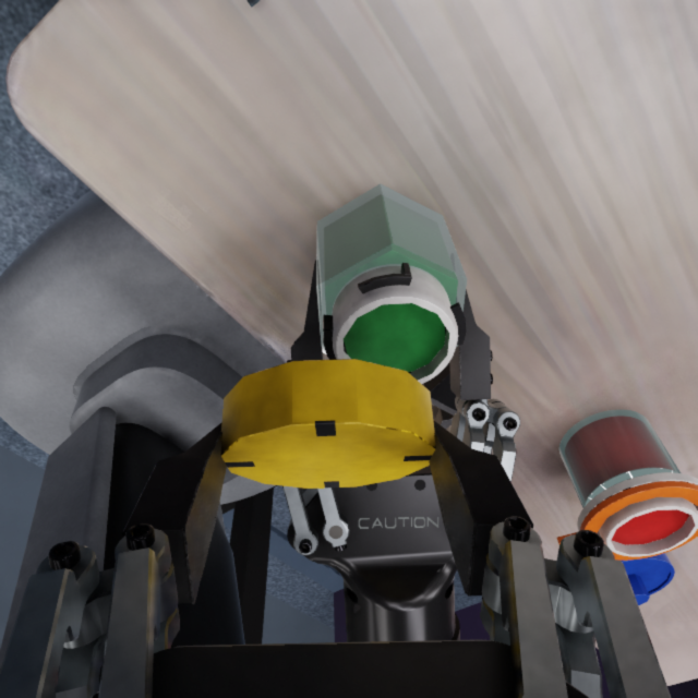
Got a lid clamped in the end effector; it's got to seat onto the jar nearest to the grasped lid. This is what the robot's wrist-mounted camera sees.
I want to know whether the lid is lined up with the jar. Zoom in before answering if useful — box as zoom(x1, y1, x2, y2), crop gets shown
zoom(150, 140, 570, 560)
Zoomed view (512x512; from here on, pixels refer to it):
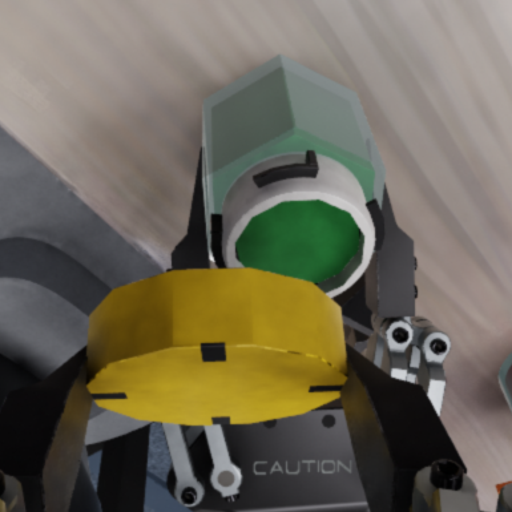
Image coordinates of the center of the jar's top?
(299, 253)
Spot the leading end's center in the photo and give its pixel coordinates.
(216, 323)
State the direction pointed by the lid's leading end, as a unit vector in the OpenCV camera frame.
[-0.04, -0.88, 0.48]
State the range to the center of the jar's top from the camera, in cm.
20.1 cm
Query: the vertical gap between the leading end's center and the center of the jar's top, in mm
33.0
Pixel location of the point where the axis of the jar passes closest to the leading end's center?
(313, 333)
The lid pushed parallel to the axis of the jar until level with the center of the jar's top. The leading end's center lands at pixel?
(215, 242)
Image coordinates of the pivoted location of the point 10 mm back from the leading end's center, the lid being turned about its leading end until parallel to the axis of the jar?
(217, 352)
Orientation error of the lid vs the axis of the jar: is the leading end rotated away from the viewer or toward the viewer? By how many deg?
22.1° toward
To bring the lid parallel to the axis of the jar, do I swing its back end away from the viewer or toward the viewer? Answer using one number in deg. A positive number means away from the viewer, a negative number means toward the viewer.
-22.1
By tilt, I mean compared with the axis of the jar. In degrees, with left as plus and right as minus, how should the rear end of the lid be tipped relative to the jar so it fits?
-2.1°
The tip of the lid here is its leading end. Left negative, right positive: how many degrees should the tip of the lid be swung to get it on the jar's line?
-2.1°
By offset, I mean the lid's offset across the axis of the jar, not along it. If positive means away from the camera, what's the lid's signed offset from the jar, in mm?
-7.0 mm
